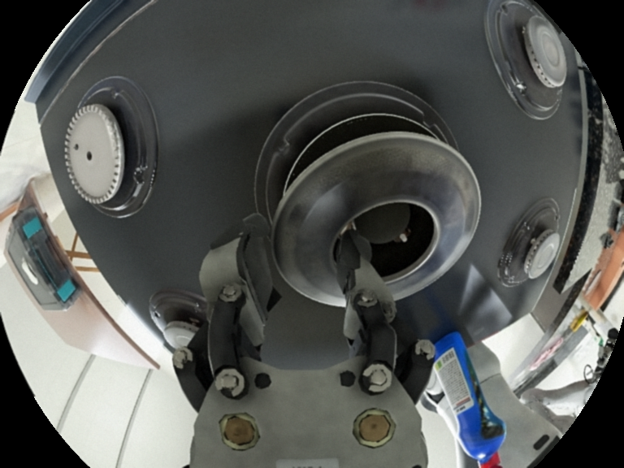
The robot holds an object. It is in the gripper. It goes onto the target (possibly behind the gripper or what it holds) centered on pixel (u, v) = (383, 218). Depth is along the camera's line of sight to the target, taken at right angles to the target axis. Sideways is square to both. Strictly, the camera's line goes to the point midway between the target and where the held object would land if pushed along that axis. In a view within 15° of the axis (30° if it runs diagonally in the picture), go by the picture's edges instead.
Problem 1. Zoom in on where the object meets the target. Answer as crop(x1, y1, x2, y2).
crop(190, 70, 500, 380)
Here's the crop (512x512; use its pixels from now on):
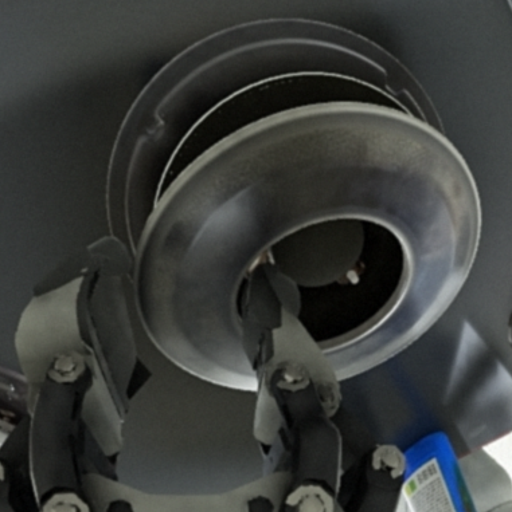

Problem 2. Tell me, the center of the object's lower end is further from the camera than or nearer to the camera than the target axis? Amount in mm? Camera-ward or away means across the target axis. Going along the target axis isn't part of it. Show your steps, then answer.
Leading end at [323, 288], target at [319, 244]
Gap along the axis ≈ 20.3 mm
Pushed straight on, it lands at [309, 262]
Its miss has a component of 9.2 px further from the camera
Scale that way ≈ 2.07 px/mm
Offset = 9.2 / 2.07 = 4.4 mm
=> 4.4 mm further

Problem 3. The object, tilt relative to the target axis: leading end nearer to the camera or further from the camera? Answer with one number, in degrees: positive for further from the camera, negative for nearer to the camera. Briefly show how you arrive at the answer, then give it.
If it were straight, the object would be seen about 37° from end-on
It's seen about 48° from end-on
Its tail end leans 48 - 37 = 11° further from the camera, so its leading end points nearer to the camera
=> -11

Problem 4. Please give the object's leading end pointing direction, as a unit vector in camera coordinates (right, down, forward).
[-0.05, -0.65, 0.76]
